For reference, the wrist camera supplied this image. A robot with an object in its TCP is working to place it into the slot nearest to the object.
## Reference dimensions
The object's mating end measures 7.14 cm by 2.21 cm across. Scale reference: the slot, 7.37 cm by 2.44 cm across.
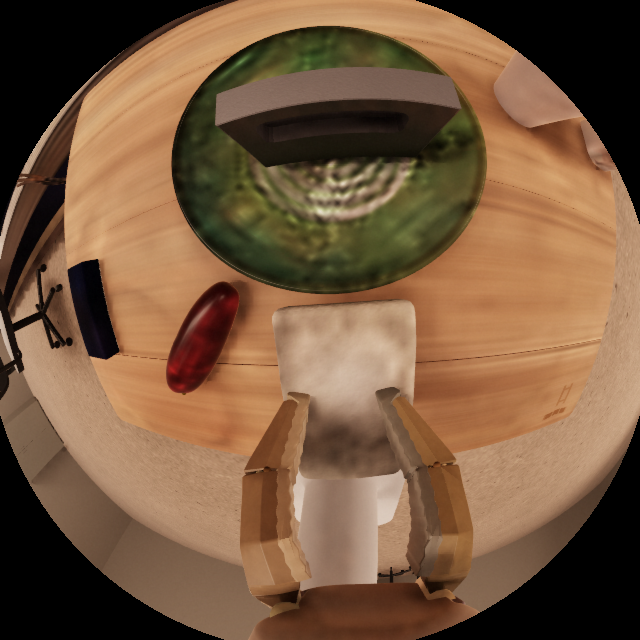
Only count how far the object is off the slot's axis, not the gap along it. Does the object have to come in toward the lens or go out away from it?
in

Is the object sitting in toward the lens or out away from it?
out

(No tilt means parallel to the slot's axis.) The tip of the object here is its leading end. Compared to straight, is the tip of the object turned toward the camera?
No

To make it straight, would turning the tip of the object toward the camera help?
Yes

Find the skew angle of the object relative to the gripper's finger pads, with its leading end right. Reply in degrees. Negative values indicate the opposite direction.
-2
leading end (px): (343, 302)
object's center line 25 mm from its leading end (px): (346, 350)
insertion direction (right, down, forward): [-0.09, -0.94, -0.32]
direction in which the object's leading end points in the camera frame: [-0.07, -0.99, -0.12]
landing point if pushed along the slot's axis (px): (327, 126)
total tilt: 12°
